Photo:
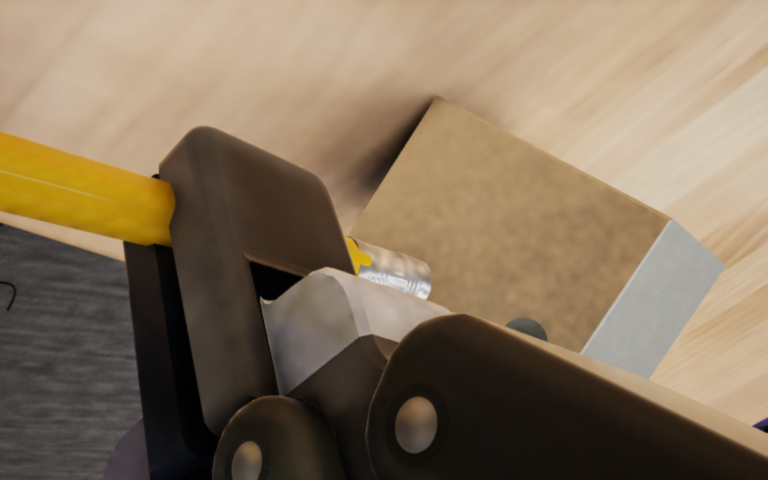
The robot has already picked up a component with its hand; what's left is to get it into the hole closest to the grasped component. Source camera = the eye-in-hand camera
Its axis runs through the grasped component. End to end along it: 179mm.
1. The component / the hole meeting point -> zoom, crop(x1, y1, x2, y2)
crop(330, 180, 610, 460)
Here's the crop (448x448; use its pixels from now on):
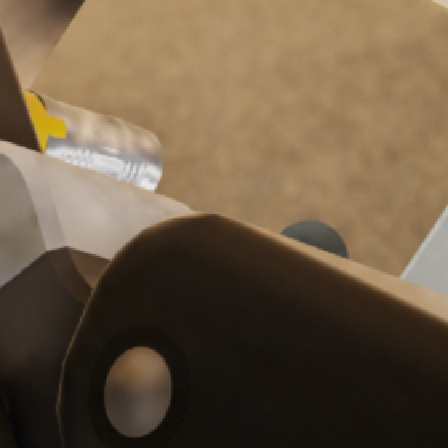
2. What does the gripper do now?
Swing the component's tail end 7° toward the top of the picture, pivoting on its leading end. Shift the component 1.6 mm toward the bottom of the picture and 2.3 mm to the near side. Then push it straight in.
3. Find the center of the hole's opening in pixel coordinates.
[304, 267]
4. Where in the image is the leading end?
[133, 167]
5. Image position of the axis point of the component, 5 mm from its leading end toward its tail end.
[98, 157]
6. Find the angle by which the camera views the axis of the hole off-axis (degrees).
34°
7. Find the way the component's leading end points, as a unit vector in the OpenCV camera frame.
[0.66, 0.21, 0.73]
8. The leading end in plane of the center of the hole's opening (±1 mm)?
no
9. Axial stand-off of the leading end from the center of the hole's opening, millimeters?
29.3 mm
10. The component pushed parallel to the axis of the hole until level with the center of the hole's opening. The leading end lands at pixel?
[294, 246]
